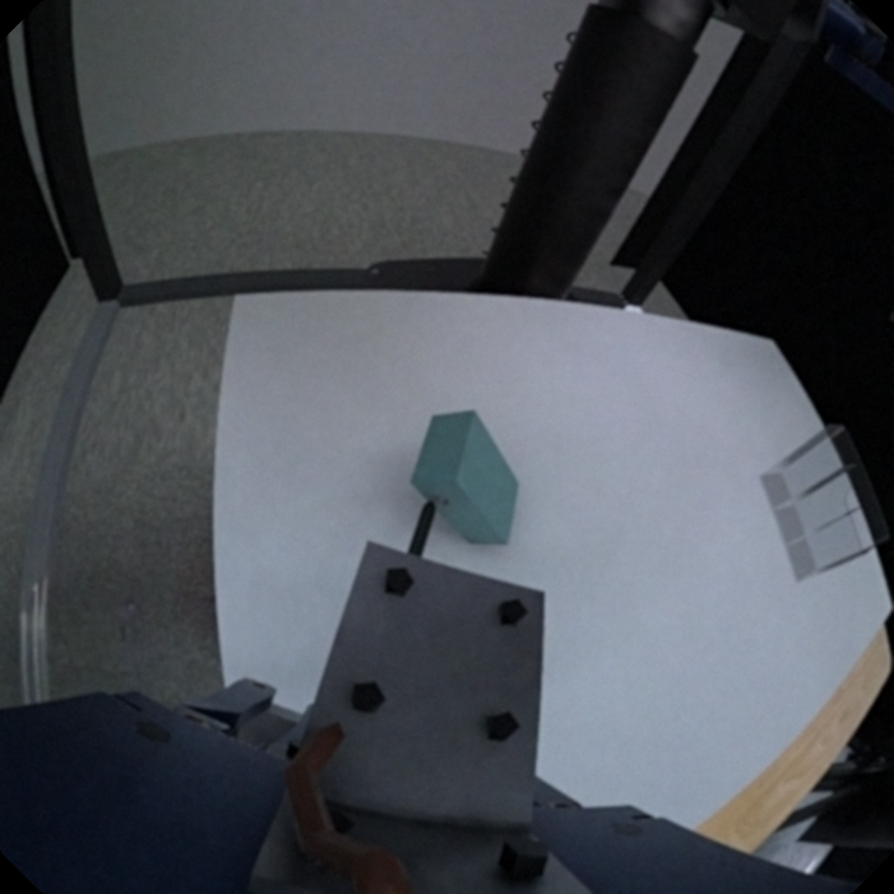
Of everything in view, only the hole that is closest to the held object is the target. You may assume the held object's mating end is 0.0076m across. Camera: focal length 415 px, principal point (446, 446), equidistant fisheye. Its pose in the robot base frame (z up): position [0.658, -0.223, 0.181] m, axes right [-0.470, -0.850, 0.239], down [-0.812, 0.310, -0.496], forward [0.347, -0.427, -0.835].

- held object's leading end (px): (431, 501)
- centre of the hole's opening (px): (440, 500)
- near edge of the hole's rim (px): (441, 496)
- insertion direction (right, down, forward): [0.23, -0.81, 0.54]
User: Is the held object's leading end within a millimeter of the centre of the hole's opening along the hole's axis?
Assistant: yes
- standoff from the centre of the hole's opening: 0.0006 m
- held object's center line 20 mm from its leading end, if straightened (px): (421, 536)
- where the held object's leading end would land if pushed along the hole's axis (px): (431, 500)
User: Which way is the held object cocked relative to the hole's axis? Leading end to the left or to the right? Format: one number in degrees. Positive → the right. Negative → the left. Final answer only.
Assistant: +1
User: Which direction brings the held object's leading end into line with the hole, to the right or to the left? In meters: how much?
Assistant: right, 0.0042 m
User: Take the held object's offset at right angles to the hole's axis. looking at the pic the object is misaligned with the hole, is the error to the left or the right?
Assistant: to the left
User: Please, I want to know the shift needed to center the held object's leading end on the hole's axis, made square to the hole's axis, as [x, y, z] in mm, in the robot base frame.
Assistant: [-2.7, -2.9, 3.1]
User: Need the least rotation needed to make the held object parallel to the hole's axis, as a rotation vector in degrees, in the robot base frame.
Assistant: [-6, -7, 2]
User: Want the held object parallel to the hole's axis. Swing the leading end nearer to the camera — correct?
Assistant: yes
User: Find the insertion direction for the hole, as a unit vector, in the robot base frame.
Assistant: [0.73, -0.68, 0.00]
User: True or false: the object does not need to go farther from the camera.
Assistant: True
